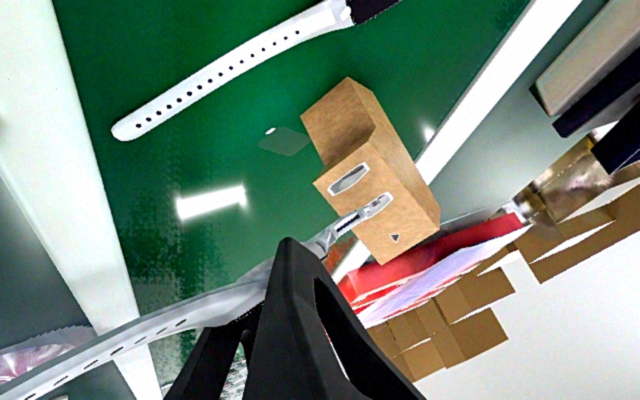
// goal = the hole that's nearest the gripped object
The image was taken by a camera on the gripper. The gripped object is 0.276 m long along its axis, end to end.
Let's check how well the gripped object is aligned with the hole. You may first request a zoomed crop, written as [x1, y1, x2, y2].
[280, 140, 460, 320]
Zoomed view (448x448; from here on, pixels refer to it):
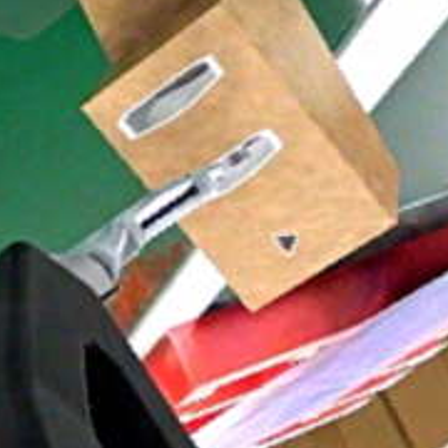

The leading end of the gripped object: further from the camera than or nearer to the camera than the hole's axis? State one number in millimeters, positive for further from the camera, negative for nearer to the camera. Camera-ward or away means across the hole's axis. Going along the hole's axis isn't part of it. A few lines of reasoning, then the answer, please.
Leading end at [212, 178], hole at [229, 171]
Gap along the axis ≈ 9.9 mm
Pushed straight in, it lands at [219, 161]
Its miss has a component of 5.8 px nearer to the camera
Scale that way ≈ 4.09 px/mm
Offset = 5.8 / 4.09 = 1.4 mm
Answer: -1.4

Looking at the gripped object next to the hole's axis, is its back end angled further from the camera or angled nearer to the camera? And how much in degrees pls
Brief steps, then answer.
Leading end at [212, 178]
50 mm back along its center line: [146, 217]
If it were straight, that would be at [168, 286]
The difference has a component of 50.8 px nearer to the camera
At about 4.92 px/mm, that's 50.8 / 4.92 = 10.3 mm
Its back end leans asin(10.3 / 50) = 12° that way, so its leading end points further from the camera
Answer: nearer, 12°

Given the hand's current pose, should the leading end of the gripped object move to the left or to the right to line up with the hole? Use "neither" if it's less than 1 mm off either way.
right

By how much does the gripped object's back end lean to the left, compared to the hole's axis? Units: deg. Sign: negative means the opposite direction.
+9

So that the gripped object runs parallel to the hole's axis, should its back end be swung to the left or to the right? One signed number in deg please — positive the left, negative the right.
-9

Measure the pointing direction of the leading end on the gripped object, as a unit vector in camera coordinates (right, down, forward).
[0.32, -0.12, 0.94]
